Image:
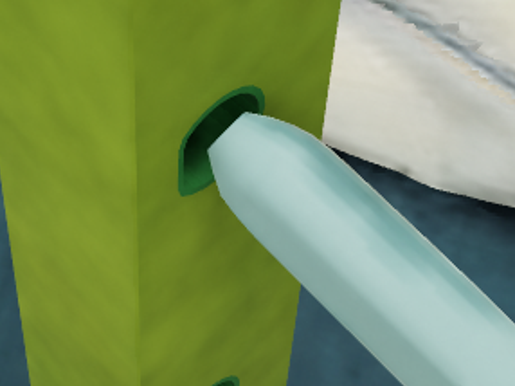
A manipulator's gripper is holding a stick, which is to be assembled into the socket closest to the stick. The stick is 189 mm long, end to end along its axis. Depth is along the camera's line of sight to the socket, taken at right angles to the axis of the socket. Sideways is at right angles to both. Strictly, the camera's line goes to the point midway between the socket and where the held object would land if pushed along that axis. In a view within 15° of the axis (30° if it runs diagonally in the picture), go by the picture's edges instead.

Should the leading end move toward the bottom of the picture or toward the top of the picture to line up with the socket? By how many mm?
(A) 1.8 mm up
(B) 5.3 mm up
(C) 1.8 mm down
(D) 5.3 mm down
C

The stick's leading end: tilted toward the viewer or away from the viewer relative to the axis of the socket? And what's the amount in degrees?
Toward, 22 deg

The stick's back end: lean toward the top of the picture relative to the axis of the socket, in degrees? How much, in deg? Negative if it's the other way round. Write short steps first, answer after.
Leading end at [226, 131]
30 mm back along its center line: [406, 306]
If it were straight, that would be at [416, 285]
The difference has a component of 22.8 px toward the bottom of the picture
At about 8.61 px/mm, that's 22.8 / 8.61 = 2.6 mm
Its back end leans asin(2.6 / 30) = 5° that way, so its leading end points toward the top of the picture
So: -5

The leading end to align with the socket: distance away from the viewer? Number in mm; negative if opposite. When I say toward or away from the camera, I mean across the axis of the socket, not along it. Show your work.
Leading end at [226, 131], socket at [216, 141]
Gap along the axis ≈ 3.4 mm
Pushed straight in, it lands at [207, 115]
Its miss has a component of 24.3 px toward the viewer
Scale that way ≈ 3.31 px/mm
Offset = 24.3 / 3.31 = 7.3 mm
So: 7.3

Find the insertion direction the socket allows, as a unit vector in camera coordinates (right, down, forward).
[-0.65, -0.56, 0.51]

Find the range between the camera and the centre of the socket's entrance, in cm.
18.9 cm

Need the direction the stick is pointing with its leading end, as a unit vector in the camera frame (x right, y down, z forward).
[-0.70, -0.70, 0.14]
